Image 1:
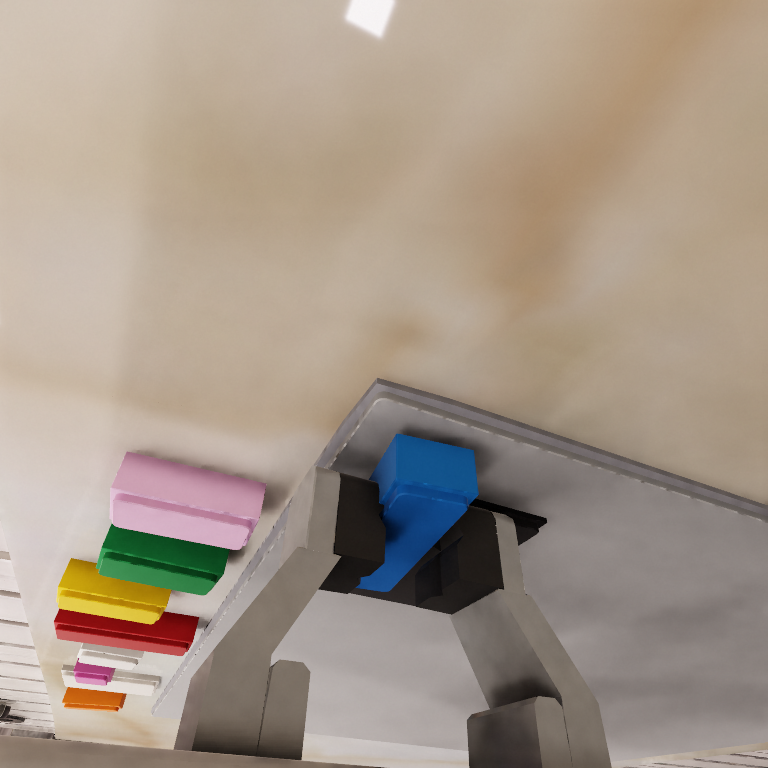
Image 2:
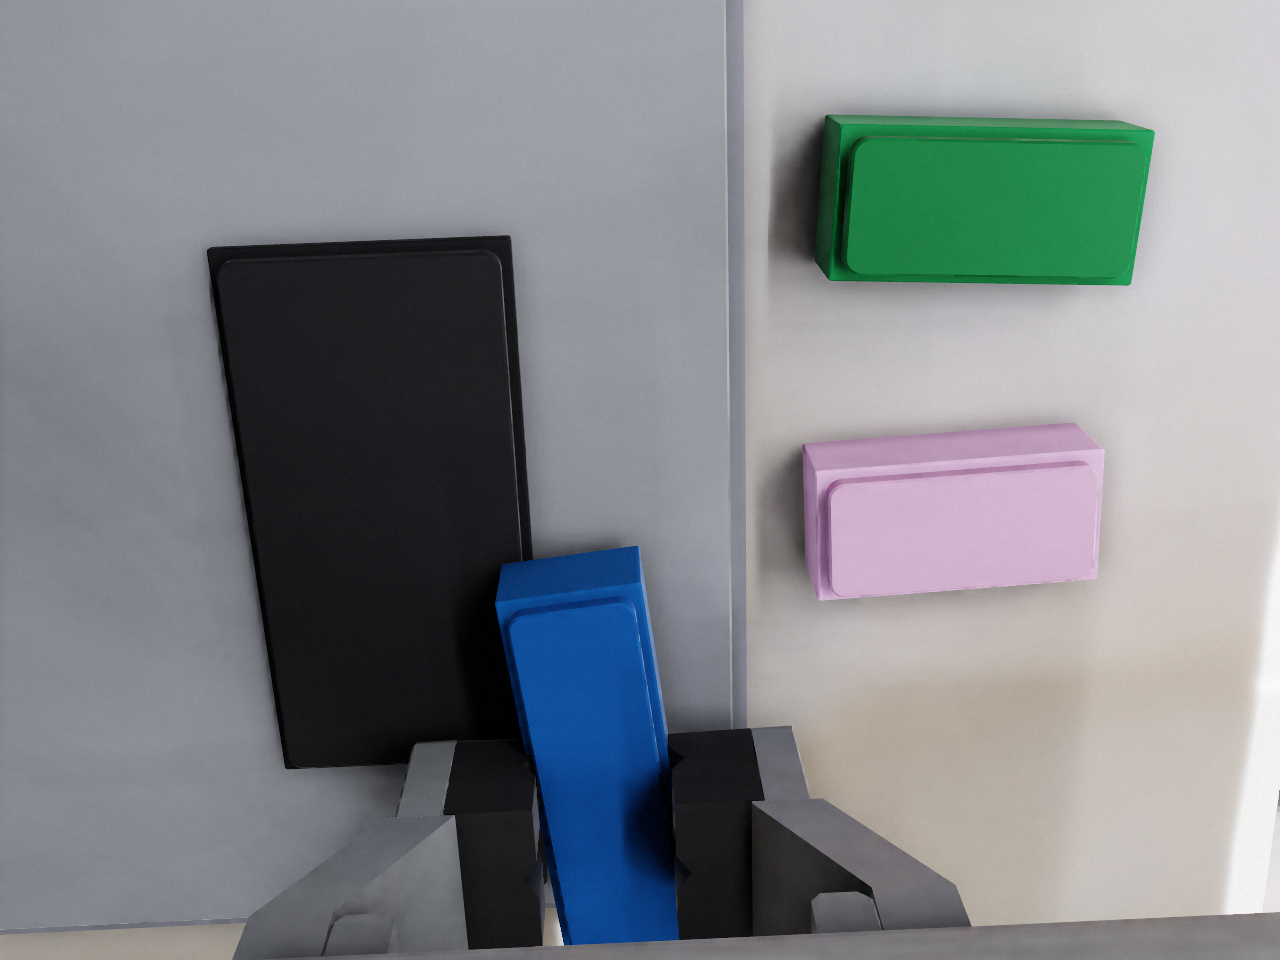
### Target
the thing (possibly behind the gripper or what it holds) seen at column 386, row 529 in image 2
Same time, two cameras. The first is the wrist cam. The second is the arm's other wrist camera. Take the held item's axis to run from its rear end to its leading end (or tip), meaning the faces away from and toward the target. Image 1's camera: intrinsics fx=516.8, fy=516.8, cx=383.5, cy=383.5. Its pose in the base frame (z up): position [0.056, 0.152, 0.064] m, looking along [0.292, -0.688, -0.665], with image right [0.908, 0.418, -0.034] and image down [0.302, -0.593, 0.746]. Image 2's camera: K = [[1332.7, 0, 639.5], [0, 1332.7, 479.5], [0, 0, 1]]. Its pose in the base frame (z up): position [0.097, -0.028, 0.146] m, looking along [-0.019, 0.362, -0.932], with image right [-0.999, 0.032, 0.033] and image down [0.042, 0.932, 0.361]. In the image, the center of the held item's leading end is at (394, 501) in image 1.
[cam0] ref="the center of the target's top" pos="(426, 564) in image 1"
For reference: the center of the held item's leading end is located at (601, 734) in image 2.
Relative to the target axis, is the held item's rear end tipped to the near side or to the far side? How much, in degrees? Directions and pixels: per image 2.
0°
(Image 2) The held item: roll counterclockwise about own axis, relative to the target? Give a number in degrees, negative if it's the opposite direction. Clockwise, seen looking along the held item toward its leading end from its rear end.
+6
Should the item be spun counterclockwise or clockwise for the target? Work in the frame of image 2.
Clockwise
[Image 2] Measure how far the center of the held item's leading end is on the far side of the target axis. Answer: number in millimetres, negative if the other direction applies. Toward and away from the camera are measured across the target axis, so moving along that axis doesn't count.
+23
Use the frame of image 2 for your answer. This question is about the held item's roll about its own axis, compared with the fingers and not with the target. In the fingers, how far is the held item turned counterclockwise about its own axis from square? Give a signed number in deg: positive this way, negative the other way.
+6
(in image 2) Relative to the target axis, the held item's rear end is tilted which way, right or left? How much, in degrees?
0°
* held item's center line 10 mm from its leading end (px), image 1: (393, 543)
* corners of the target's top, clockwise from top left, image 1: (334, 590), (432, 501), (543, 531), (421, 608)
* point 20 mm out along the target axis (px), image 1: (427, 644)
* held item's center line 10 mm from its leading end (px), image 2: (601, 782)
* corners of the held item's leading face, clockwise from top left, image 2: (500, 564), (639, 545), (692, 887), (568, 903)
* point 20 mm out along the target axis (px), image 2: (357, 610)
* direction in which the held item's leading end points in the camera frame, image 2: [-0.02, -0.37, 0.93]
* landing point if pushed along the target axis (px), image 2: (601, 733)
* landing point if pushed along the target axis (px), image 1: (394, 499)
